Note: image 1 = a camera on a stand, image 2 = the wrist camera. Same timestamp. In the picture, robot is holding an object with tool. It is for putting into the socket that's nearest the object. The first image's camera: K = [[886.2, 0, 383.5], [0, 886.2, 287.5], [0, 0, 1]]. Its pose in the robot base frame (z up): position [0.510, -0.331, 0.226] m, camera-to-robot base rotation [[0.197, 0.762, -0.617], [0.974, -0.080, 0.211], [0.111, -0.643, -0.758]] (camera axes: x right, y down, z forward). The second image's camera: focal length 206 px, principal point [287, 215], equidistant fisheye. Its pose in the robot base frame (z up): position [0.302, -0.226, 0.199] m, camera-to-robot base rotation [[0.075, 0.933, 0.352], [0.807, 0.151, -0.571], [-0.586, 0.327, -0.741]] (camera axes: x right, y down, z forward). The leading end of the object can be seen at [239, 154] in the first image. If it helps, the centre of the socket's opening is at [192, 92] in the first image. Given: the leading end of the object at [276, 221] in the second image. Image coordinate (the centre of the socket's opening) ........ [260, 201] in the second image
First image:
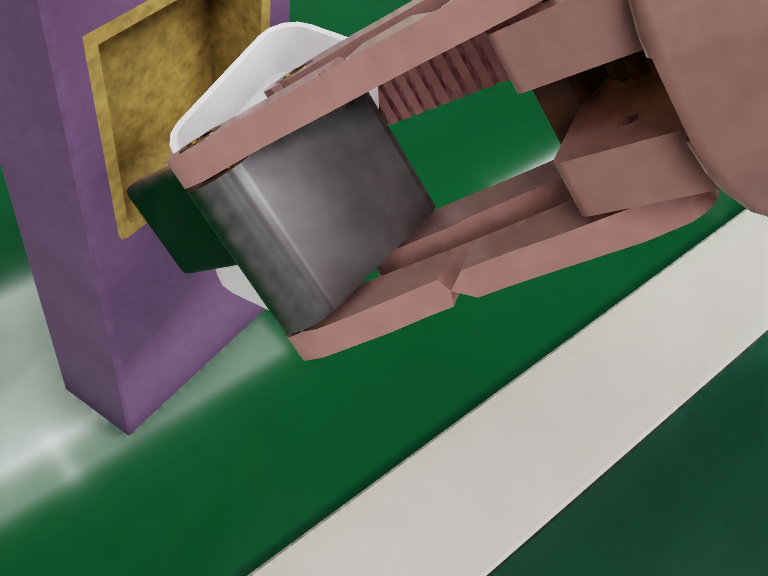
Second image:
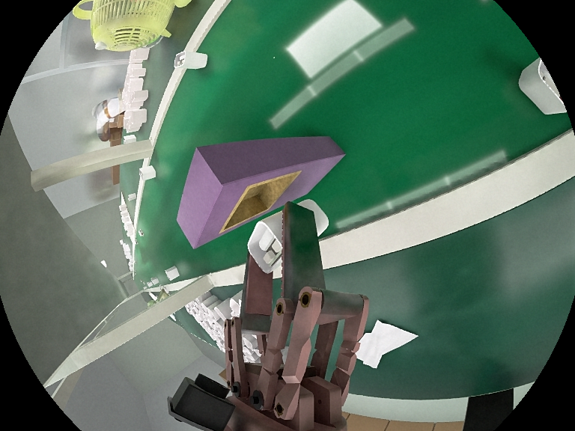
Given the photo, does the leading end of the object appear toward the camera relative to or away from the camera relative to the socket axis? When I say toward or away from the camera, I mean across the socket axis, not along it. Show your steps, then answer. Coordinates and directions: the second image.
The second image: leading end at [276, 221], socket at [260, 201]
The first image: leading end at [239, 154], socket at [192, 92]
Let g be the gap along the axis, d the offset away from the second image's camera, and s the offset to the right in the second image
s ≈ 0.2 mm
In the second image it looks 18.9 mm out along the axis: 0.96 g + 0.27 d = 18.9
In the first image it looks 6.7 mm across the axis (down is positive): 1.0 d - 0.04 s = 6.7
Solving: g = 17.8 mm, d = 6.7 mm
Final answer: Away

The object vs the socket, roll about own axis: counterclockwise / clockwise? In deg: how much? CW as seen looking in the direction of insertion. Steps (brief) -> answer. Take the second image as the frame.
Across its leading end, its midline runs from [251, 233] to [297, 210]
Matched to the socket, that would run from [253, 230] to [295, 213]
So it's rolled about 10° counterclockwise
Final answer: Counterclockwise, 10°

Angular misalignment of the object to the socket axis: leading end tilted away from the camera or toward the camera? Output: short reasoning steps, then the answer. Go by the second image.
If it were straight, the object would be seen about 81° from end-on
It's seen about 74° from end-on
Its back end leans 81 - 74 = 7° toward the camera, so its leading end points away from the camera
Final answer: Away

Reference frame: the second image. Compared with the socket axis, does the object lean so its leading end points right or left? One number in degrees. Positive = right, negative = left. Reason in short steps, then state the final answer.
Leading end at [276, 221]
10 mm back along its center line: [284, 231]
If it were straight, that would be at [284, 231]
The difference has a component of 0.0 px left
At about 1.37 px/mm, that's 0.0 / 1.37 = 0.0 mm
Its back end leans asin(0.0 / 10) = 0° that way
Final answer: 0
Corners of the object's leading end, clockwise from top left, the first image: [269, 23], [297, 168], [212, 272], [163, 136]
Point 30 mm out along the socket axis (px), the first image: [296, 151]
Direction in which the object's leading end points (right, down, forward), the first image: [-0.87, -0.39, 0.31]
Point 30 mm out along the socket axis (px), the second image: [286, 234]
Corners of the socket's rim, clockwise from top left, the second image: [249, 188], [298, 173], [267, 209], [223, 230]
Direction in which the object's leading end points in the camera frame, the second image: [-0.60, -0.75, 0.26]
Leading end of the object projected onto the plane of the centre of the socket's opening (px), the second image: [262, 202]
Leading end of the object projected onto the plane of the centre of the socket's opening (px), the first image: [180, 119]
